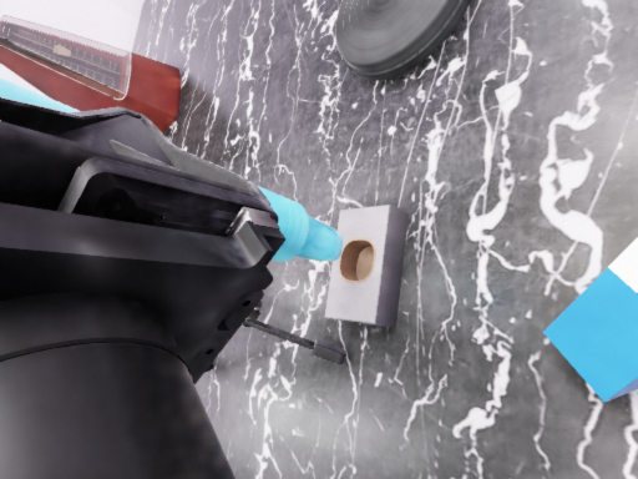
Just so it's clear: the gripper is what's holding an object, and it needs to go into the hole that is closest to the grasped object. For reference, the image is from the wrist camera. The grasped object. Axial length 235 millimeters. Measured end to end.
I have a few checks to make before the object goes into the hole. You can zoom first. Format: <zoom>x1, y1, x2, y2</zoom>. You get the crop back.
<zoom>260, 180, 410, 330</zoom>
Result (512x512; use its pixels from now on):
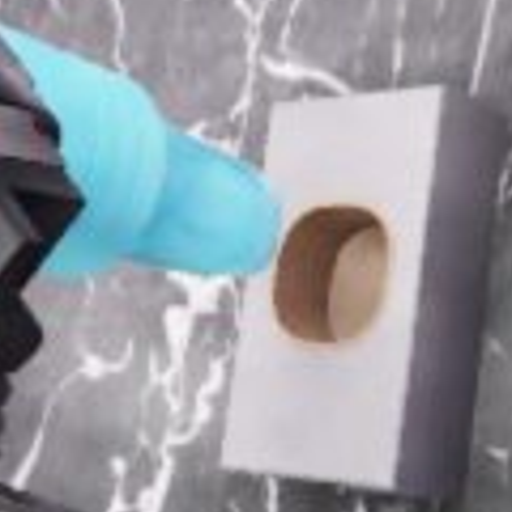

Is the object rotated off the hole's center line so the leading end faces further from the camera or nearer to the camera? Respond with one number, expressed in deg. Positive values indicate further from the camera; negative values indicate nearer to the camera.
1

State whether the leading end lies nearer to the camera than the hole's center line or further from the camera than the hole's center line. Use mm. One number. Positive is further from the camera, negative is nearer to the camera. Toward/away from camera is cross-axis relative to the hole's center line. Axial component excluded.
-4

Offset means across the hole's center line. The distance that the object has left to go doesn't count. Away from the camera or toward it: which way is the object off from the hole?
toward

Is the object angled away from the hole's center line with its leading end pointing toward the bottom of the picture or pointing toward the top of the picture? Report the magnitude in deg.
0 deg

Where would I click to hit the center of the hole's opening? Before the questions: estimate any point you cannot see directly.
(329, 273)

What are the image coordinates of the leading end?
(251, 230)

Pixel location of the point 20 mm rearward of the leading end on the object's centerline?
(167, 202)

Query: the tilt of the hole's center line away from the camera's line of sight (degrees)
42

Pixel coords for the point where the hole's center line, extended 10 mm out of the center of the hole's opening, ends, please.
(293, 261)

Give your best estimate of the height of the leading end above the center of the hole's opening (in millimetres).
27

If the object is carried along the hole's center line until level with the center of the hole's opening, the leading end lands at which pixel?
(351, 264)

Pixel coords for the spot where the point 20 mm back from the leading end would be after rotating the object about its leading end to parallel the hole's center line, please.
(166, 201)
